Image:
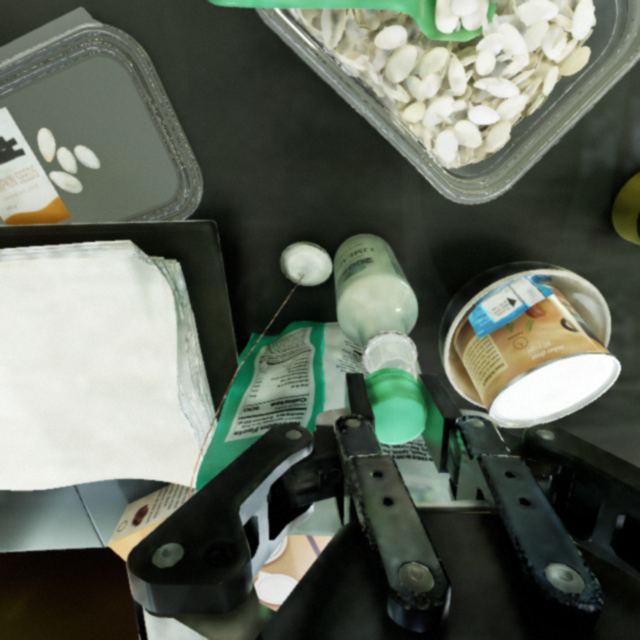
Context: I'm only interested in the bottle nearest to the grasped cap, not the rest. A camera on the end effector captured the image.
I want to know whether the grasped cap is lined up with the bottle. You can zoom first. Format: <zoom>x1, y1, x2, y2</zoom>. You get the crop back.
<zoom>330, 320, 450, 440</zoom>
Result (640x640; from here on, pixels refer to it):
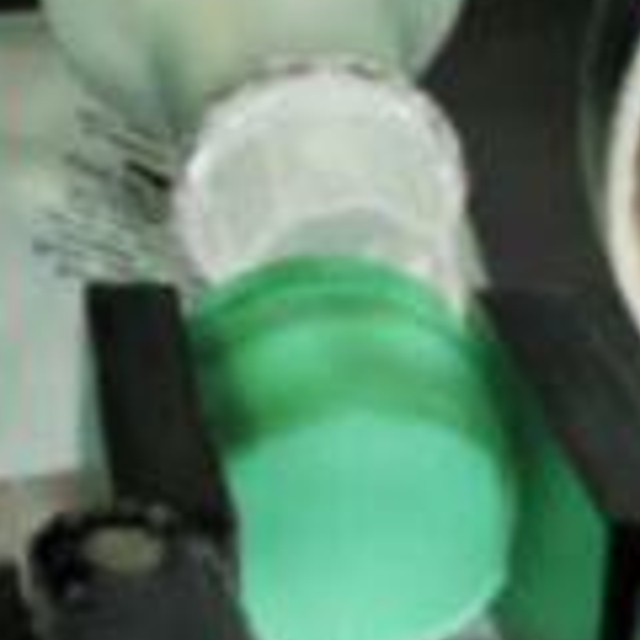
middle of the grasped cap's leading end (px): (312, 384)
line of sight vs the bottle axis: 35°
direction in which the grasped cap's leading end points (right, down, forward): [-0.01, -0.47, 0.88]
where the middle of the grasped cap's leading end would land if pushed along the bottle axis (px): (289, 286)
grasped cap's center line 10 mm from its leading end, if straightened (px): (332, 464)

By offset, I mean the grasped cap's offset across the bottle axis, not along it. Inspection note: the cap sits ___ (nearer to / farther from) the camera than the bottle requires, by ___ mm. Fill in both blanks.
Nearer to, 2.4 mm

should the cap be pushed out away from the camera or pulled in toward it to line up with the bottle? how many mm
pushed out away from the camera, 2.4 mm

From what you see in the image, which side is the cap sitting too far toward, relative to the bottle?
The left
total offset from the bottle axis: 4.9 mm
